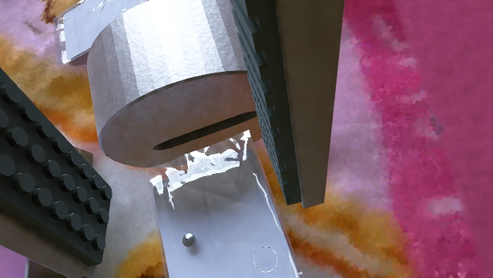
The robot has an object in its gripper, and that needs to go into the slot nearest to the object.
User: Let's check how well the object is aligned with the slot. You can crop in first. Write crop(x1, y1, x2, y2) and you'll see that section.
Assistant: crop(60, 8, 330, 278)
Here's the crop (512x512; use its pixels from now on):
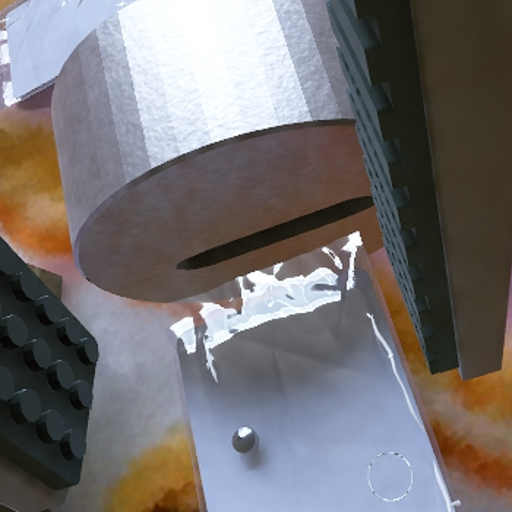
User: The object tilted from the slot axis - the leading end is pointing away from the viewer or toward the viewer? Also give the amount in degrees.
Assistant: 6° away
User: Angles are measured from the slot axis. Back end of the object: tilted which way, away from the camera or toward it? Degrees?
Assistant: Toward the camera, 6°
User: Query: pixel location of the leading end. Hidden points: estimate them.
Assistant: [259, 268]
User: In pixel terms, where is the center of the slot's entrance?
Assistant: [277, 234]
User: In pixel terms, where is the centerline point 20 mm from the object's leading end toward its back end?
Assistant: [287, 374]
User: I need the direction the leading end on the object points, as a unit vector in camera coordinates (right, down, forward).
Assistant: [-0.30, -0.86, 0.42]
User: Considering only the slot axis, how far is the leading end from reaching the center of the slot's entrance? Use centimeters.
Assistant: 0.54 cm
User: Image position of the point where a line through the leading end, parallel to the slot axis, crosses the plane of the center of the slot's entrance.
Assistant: [252, 241]
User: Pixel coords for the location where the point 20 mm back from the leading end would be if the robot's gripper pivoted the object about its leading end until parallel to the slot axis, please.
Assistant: [288, 376]
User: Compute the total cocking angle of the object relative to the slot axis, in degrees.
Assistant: 6
